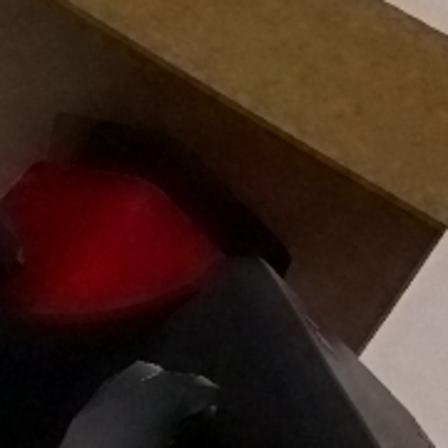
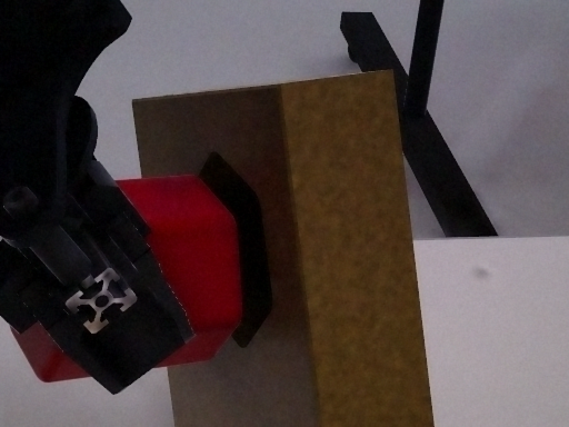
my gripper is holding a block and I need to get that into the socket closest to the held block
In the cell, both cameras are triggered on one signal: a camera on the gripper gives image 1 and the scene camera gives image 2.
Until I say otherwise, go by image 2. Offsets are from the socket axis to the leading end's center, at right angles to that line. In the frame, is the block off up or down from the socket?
down

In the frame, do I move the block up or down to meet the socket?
up

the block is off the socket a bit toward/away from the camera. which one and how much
away, 0.9 mm

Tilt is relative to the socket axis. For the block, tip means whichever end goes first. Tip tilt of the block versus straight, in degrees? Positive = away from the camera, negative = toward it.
+2°

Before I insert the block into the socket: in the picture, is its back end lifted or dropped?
Lifted
